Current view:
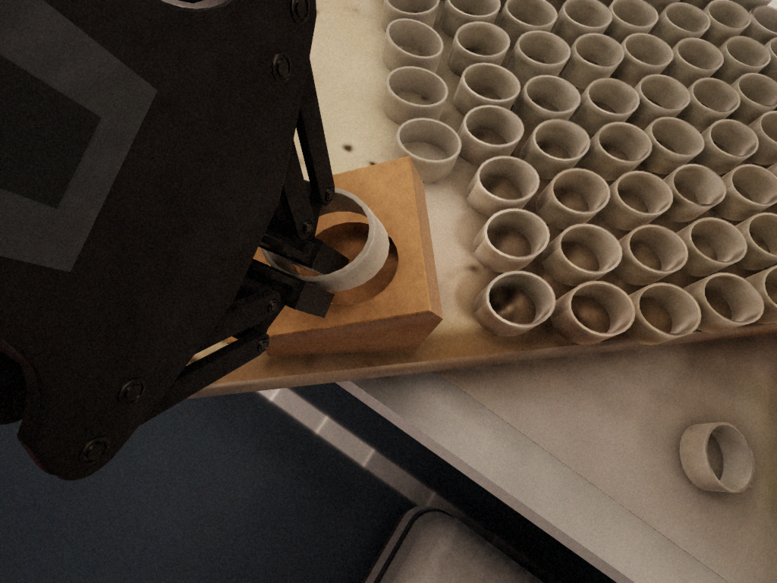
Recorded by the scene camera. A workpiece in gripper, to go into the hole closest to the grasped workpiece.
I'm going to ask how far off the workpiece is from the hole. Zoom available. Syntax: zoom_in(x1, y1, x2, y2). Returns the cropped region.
zoom_in(250, 160, 440, 350)
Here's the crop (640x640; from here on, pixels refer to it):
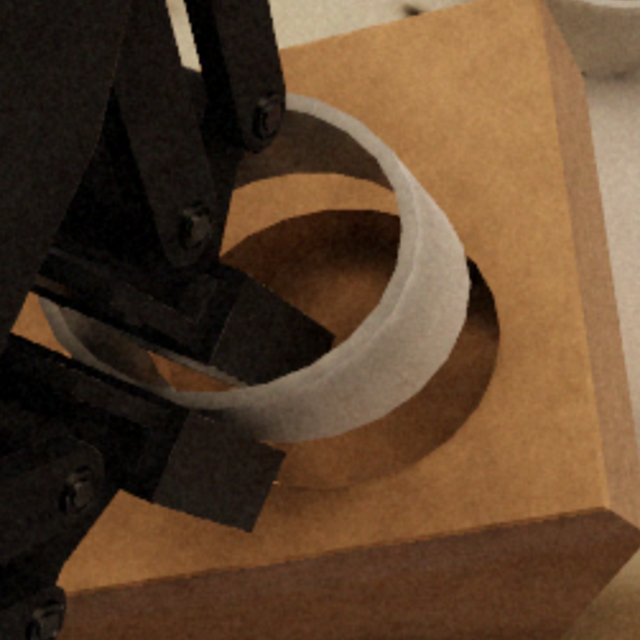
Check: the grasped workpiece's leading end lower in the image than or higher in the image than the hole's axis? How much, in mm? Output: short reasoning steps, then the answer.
Leading end at [294, 299], hole at [329, 346]
Gap along the axis ≈ 8.9 mm
Pushed straight in, it lands at [327, 321]
Its miss has a component of 25.5 px up in the image
Scale that way ≈ 9.71 px/mm
Offset = 25.5 / 9.71 = 2.6 mm
So: Higher, 2.6 mm
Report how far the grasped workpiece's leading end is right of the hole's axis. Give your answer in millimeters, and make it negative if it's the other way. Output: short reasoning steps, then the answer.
Leading end at [294, 299], hole at [329, 346]
Gap along the axis ≈ 8.9 mm
Pushed straight in, it lands at [327, 321]
Its miss has a component of 1.8 px left
Scale that way ≈ 9.34 px/mm
Offset = 1.8 / 9.34 = 0.2 mm
So: -0.2
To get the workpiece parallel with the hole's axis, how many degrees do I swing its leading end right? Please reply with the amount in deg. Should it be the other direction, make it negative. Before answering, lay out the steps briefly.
Leading end at [294, 299]
10 mm back along its center line: [255, 271]
If it were straight, that would be at [252, 271]
The difference has a component of 3.0 px right
At about 10.44 px/mm, that's 3.0 / 10.44 = 0.3 mm
Its rear end leans asin(0.3 / 10) = 2° that way, so its leading end points left
So: 2
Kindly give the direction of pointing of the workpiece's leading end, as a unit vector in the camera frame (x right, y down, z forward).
[0.24, 0.16, 0.96]
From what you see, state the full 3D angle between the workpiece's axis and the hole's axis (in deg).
2 degrees
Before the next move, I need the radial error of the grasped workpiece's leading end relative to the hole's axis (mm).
2.6 mm
